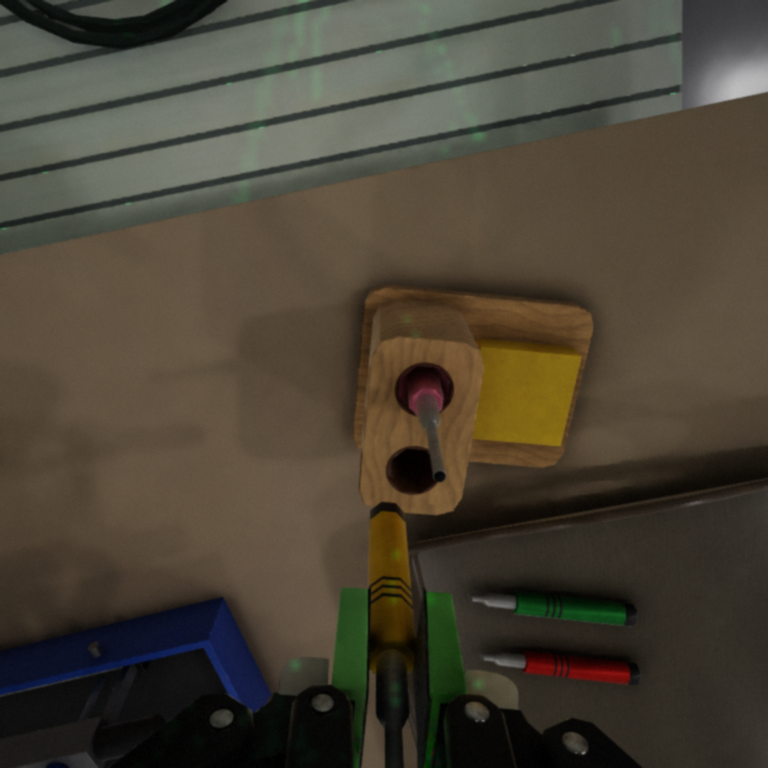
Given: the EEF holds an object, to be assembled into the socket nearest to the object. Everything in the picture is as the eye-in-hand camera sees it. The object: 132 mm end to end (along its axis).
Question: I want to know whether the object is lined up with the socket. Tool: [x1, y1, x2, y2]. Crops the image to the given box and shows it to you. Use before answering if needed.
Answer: [230, 420, 460, 650]
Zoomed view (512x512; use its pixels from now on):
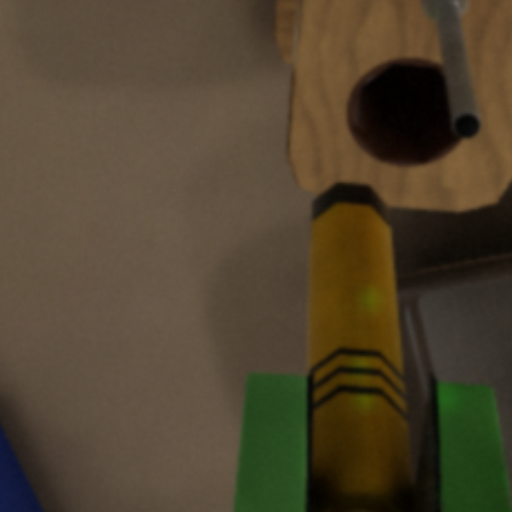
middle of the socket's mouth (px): (408, 113)
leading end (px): (349, 214)
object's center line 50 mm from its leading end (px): (354, 401)
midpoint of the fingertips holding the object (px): (361, 450)
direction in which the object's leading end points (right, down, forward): [-0.01, -0.29, 0.96]
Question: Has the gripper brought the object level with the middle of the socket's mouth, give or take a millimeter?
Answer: no
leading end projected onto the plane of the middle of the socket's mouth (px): (347, 115)
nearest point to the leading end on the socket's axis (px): (418, 212)
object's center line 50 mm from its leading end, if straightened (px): (352, 426)
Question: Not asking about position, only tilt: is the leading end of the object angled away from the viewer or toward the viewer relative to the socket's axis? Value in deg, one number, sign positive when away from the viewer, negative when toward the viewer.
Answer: +4.8
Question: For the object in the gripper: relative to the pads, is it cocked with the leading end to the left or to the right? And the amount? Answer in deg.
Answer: left, 1.3 degrees
